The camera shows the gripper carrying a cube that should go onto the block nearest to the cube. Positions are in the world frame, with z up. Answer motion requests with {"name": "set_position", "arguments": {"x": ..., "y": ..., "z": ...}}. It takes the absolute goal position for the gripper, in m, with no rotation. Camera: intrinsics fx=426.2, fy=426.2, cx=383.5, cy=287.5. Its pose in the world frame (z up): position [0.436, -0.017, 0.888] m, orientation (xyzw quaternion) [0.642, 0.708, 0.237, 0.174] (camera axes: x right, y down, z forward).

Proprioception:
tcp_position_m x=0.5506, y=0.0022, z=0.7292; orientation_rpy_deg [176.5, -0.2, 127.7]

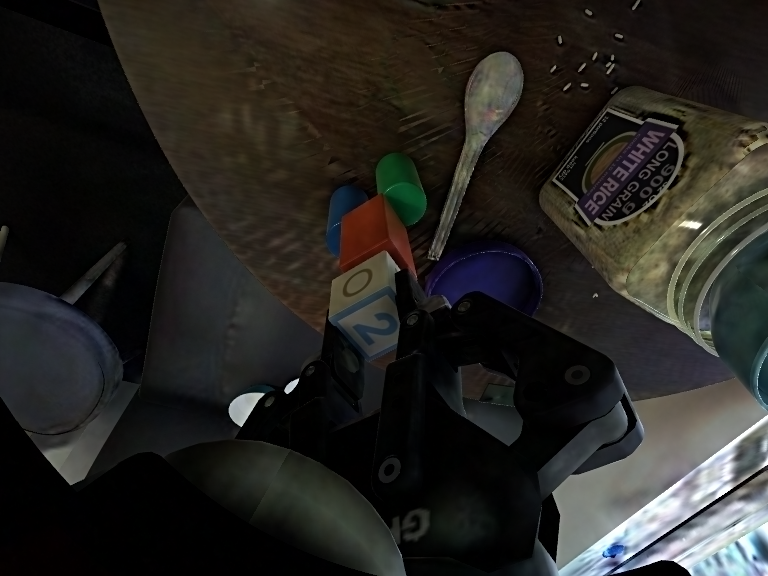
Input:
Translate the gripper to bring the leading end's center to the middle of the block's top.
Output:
{"name": "set_position", "arguments": {"x": 0.5503, "y": 0.0044, "z": 0.7179}}

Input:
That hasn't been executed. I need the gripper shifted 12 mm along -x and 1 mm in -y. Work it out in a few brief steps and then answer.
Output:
Now at x=0.5506, y=0.0022, z=0.7292
Move by x=-0.0120, y=-0.0010, z=0.0000
x: 0.5506 - 0.0120 = 0.5386
y: 0.0022 - 0.0010 = 0.0012
z: 0.7292 + 0.0000 = 0.7292
Answer: {"name": "set_position", "arguments": {"x": 0.5386, "y": 0.0012, "z": 0.7292}}
